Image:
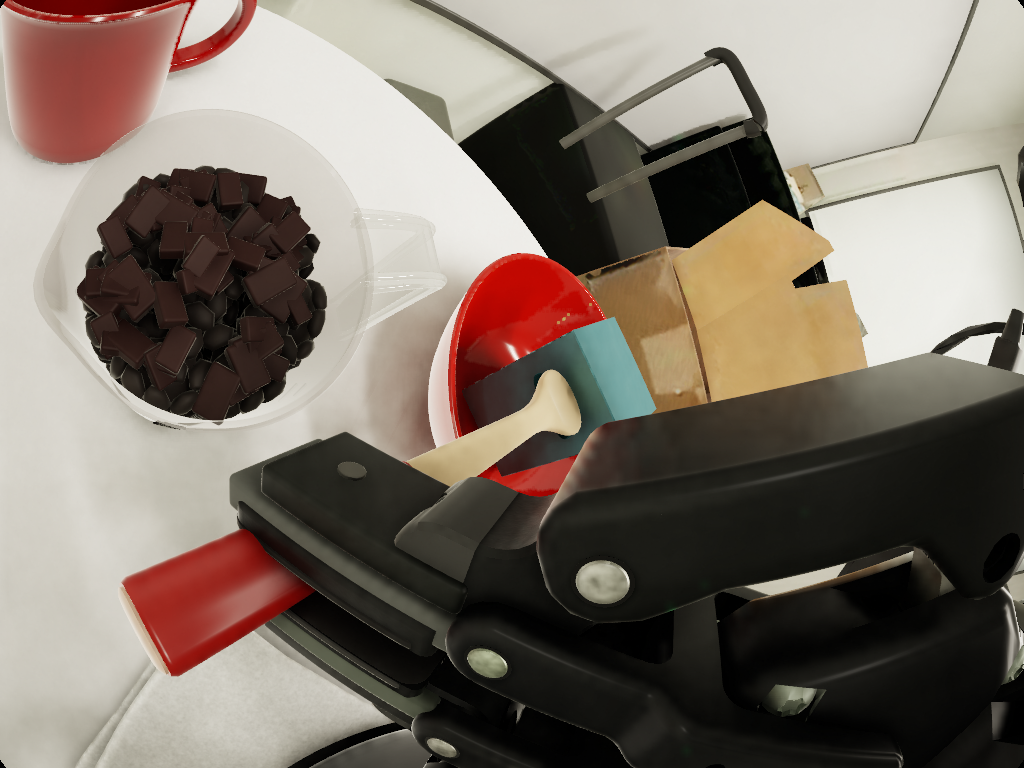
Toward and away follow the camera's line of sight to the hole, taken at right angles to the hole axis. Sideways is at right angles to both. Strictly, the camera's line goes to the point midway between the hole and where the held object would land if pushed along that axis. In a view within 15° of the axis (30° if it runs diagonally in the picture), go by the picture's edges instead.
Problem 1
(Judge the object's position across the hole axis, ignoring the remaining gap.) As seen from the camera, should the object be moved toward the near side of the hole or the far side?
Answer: far

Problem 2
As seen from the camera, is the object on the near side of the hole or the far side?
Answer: near

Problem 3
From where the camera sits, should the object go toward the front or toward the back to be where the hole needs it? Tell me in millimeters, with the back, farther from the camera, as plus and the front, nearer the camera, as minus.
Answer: +12.7 mm

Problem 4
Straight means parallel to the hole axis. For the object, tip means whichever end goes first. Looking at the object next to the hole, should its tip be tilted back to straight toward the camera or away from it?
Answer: Its tip should be tilted back toward the camera.

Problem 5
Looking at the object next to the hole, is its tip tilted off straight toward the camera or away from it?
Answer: Its tip is tilted off away from the camera.

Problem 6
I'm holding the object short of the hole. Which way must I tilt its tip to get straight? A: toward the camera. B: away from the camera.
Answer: A
